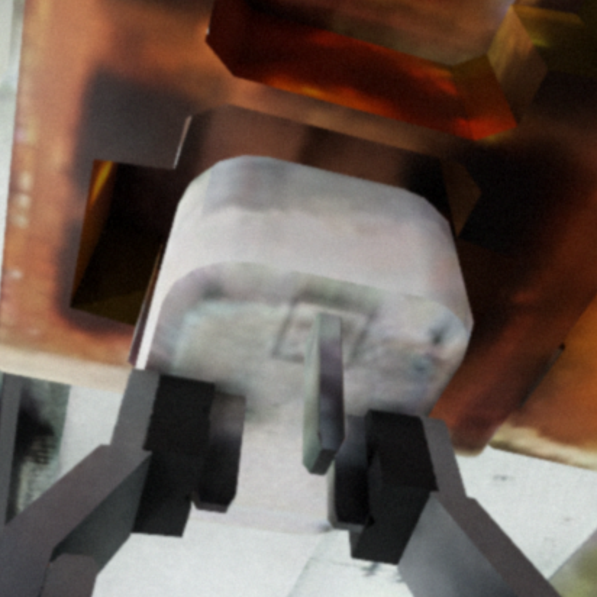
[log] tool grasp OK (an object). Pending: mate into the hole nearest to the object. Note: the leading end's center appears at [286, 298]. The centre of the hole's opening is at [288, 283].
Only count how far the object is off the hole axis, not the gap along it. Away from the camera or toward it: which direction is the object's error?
Away from the camera.

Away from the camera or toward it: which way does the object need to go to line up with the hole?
toward
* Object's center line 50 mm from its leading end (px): [272, 543]

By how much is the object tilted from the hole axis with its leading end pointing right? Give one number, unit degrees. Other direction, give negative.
-1

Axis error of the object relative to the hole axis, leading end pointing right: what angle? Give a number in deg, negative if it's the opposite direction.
-1
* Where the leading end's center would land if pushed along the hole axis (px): [286, 294]
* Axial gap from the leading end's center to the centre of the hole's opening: 1.2 mm
